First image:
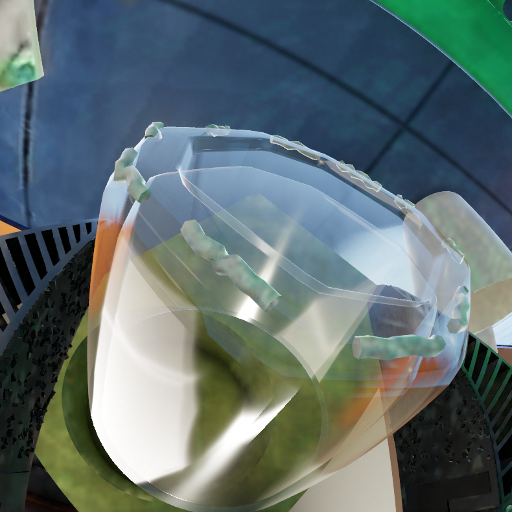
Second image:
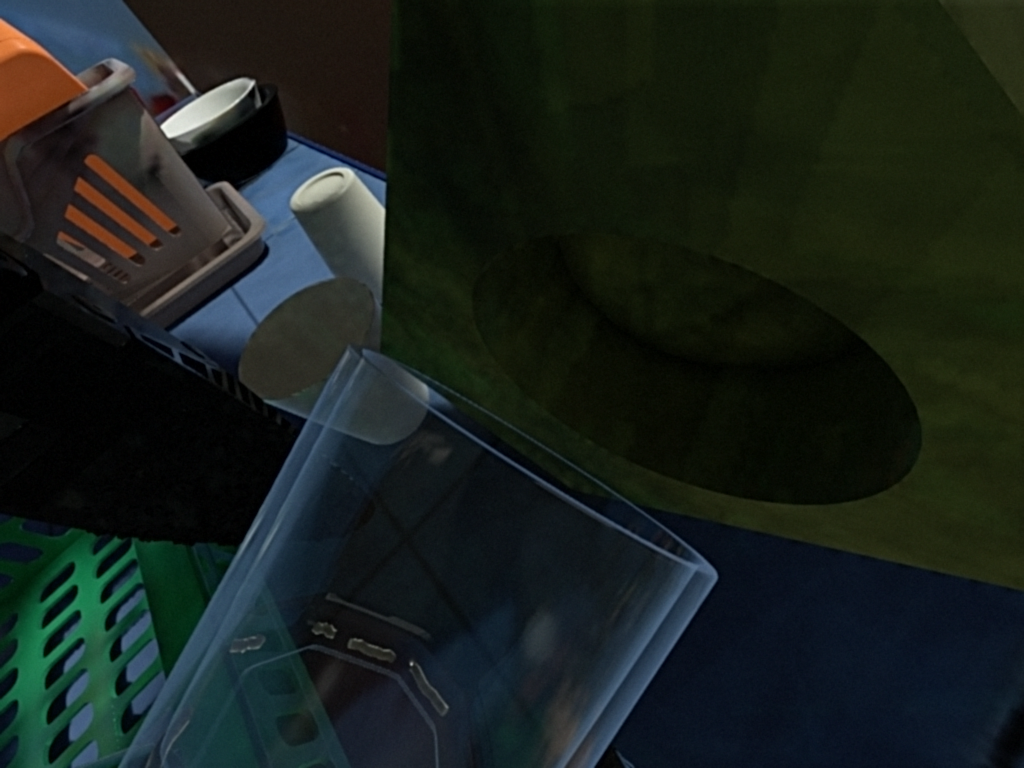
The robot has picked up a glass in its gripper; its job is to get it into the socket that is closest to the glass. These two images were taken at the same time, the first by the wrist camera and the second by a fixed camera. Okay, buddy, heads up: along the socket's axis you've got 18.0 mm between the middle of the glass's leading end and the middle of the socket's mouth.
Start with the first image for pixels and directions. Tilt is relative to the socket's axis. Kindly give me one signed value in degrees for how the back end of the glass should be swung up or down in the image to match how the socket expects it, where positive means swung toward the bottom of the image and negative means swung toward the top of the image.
+14°
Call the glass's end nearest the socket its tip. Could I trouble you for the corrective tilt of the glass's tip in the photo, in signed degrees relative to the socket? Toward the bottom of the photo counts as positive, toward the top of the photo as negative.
-14°
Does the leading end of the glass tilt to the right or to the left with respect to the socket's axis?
Left
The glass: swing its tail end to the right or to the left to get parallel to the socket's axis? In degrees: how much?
Left, 6°
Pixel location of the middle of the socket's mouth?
[168, 398]
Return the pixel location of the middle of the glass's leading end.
[216, 395]
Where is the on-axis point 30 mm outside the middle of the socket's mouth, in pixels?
[167, 377]
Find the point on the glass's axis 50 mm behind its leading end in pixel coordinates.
[283, 278]
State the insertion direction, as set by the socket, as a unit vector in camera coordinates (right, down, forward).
[-0.25, 0.73, 0.64]
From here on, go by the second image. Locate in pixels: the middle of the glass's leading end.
[525, 444]
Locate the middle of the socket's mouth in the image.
[634, 398]
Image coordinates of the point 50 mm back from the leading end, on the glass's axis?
[388, 670]
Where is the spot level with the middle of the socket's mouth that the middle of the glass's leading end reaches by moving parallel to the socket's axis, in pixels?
[568, 373]
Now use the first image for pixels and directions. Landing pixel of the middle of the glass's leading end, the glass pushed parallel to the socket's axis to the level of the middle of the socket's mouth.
[210, 405]
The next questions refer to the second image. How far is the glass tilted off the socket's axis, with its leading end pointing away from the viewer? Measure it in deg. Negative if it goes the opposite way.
-16
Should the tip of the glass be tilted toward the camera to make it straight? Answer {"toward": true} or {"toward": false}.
{"toward": false}
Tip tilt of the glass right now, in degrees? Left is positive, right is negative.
-2°
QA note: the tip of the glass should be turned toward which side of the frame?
Left
